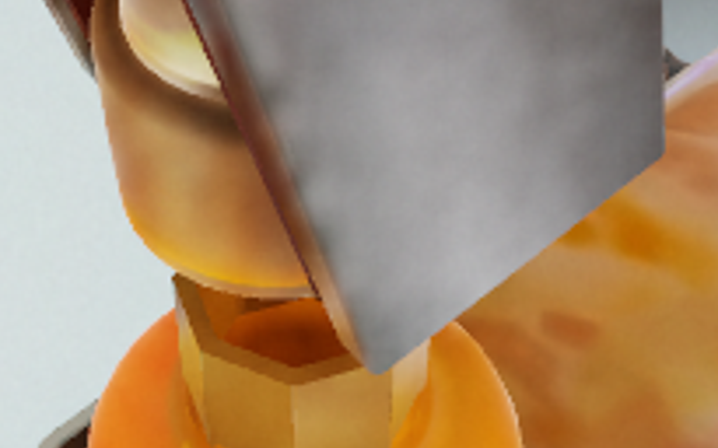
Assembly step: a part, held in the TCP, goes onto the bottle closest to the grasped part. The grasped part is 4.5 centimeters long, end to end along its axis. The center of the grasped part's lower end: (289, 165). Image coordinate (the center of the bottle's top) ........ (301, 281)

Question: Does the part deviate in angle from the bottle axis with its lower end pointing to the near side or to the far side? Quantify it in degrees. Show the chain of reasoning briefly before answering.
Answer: Lower end at (289, 165)
10 mm back along its center line: (277, 54)
If it were straight, that would be at (287, 48)
The difference has a component of 5.3 px to the near side
At about 10.75 px/mm, that's 5.3 / 10.75 = 0.5 mm
Its back end leans asin(0.5 / 10) = 3° that way, so its lower end points to the far side
=> far side, 3°

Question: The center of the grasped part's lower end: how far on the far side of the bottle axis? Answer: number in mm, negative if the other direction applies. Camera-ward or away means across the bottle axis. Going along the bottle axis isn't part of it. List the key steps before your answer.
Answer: Lower end at (289, 165), bottle at (301, 281)
Gap along the axis ≈ 7.3 mm
Pushed straight on, it lands at (291, 240)
Its miss has a component of 42.1 px to the far side
Scale that way ≈ 10.77 px/mm
Offset = 42.1 / 10.77 = 3.9 mm
=> 3.9

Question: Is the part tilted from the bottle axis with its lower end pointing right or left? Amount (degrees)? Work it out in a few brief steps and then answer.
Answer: Lower end at (289, 165)
10 mm back along its center line: (277, 54)
If it were straight, that would be at (287, 48)
The difference has a component of 9.3 px left
At about 16.4 px/mm, that's 9.3 / 16.4 = 0.6 mm
Its back end leans asin(0.6 / 10) = 3° that way, so its lower end points right
=> right, 3°

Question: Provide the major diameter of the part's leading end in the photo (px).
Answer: 344 px

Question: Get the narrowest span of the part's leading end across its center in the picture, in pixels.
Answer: 253 px

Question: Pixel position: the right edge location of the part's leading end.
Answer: (462, 155)

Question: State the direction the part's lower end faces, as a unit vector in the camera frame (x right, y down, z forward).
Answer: [0.10, 0.60, 0.80]

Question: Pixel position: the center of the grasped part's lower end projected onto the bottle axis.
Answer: (300, 208)
